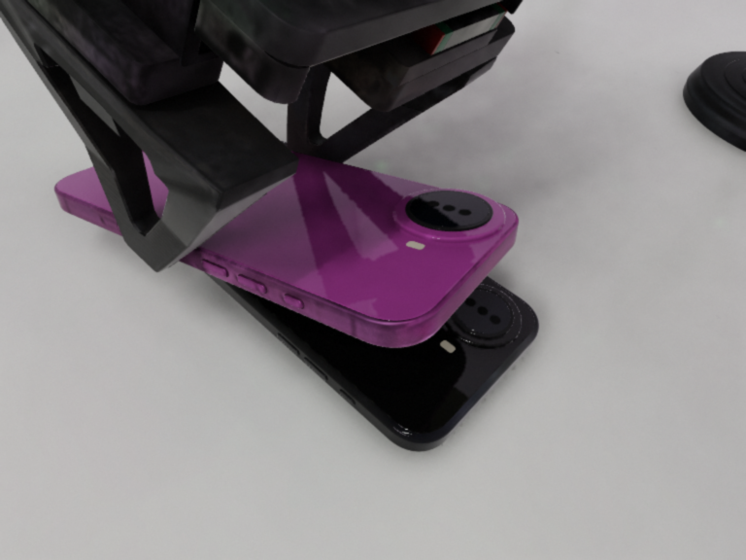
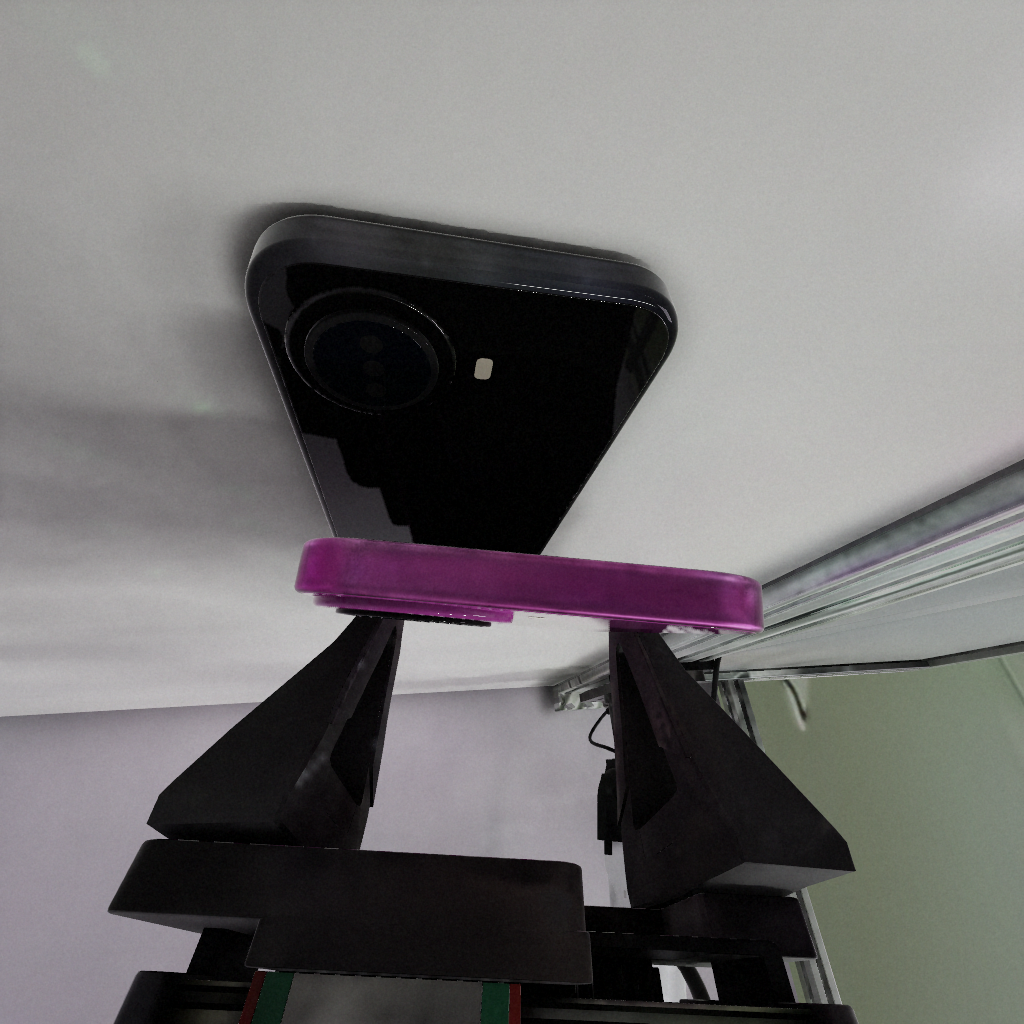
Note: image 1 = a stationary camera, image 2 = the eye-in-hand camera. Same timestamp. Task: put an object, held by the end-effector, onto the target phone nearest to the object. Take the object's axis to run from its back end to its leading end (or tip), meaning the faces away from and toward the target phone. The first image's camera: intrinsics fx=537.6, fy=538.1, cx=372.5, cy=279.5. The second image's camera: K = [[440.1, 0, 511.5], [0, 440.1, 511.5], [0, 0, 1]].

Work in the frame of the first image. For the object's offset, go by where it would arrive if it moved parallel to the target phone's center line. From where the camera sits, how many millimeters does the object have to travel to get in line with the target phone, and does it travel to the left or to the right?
20 mm, to the right

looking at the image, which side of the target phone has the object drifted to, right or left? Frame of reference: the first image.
left

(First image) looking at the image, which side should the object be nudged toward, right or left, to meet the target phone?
right

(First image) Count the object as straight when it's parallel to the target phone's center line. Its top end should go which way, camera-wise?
Toward the camera.

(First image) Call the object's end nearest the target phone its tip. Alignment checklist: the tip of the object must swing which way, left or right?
left

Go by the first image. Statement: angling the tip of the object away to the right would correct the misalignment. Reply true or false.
false

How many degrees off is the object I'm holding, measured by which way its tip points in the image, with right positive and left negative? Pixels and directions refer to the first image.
4.5°

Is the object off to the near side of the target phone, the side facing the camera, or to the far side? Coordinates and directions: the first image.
near

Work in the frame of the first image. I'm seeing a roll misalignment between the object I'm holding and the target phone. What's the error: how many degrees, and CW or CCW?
8.4° CCW

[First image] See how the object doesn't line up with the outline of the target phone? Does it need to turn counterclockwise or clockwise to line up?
clockwise
